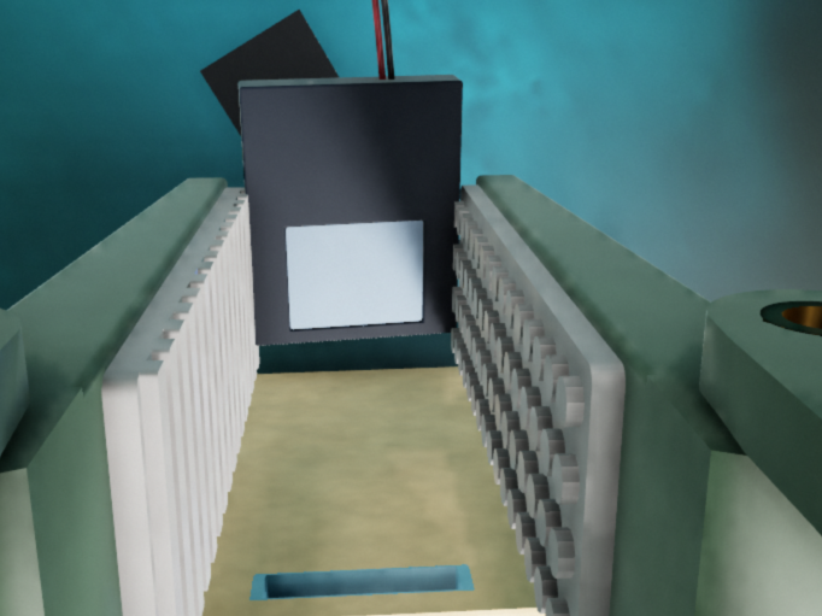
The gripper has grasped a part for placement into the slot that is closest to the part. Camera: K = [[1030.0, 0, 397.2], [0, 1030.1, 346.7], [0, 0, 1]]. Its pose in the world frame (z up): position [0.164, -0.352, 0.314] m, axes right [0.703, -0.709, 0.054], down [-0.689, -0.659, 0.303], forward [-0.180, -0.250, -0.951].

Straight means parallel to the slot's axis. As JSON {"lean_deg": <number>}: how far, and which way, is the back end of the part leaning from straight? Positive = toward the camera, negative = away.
{"lean_deg": 7}

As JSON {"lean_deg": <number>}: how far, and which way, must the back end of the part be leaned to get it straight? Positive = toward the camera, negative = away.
{"lean_deg": -7}

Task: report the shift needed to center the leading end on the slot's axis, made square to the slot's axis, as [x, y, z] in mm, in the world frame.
[-0.1, 0.1, 0.4]

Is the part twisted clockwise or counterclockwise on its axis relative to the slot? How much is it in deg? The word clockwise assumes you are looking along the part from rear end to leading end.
counterclockwise, 6°

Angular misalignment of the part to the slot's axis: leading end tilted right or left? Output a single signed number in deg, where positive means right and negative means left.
-1

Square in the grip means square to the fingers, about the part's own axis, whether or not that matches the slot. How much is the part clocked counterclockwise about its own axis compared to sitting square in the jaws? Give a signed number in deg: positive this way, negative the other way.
6

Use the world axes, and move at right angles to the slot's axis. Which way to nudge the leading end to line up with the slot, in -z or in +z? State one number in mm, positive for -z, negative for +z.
0

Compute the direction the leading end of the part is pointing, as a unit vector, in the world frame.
[-0.70, -0.70, -0.11]

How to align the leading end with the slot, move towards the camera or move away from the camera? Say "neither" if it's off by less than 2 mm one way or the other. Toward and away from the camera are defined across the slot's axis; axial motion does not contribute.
neither

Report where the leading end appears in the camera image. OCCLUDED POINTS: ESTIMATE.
[354, 332]

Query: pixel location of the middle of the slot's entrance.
[362, 582]

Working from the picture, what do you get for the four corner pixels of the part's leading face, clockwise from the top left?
[253, 331], [448, 318], [456, 332], [255, 346]

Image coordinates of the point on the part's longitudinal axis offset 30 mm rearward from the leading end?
[350, 84]

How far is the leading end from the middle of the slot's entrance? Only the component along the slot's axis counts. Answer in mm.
35 mm

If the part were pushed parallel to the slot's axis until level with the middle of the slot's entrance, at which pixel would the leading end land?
[363, 580]
